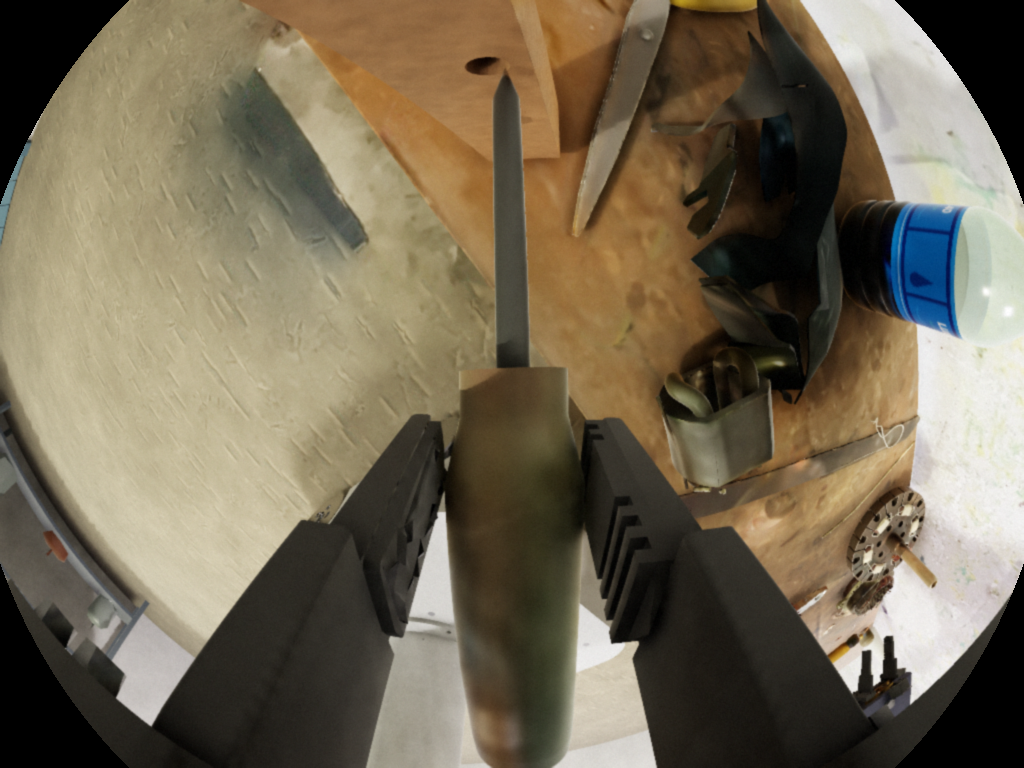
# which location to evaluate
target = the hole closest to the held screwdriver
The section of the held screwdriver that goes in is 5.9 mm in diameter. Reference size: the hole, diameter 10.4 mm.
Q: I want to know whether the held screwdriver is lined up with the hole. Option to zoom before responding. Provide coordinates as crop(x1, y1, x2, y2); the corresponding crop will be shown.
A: crop(440, 50, 580, 190)
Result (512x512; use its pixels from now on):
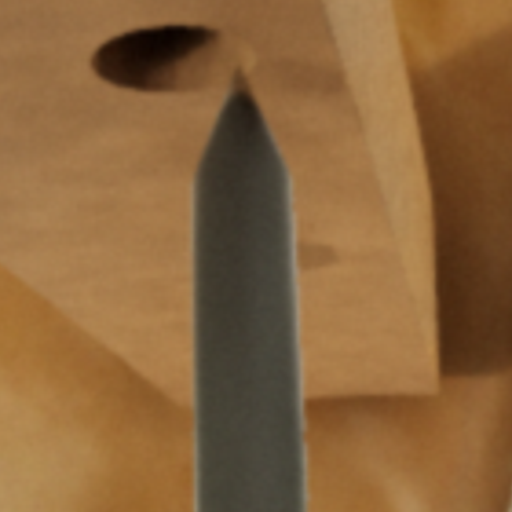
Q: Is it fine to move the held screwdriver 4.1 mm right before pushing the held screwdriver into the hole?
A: Not yet. That move goes the wrong way. Swing the held screwdriver's tail end 21° farther from the camera, pivoting on its leading end. Move the held screwdriver 4.1 mm left. Then guide it straight in.
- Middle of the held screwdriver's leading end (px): [238, 62]
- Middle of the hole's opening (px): [173, 60]
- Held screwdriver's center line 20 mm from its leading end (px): [246, 276]
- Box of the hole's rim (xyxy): [91, 25, 255, 92]
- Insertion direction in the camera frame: [-0.02, -0.93, -0.36]
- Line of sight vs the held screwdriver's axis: 41°
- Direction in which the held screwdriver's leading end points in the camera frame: [-0.03, -1.00, 0.00]
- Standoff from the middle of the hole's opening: 0.2 mm
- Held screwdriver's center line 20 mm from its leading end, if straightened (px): [244, 330]
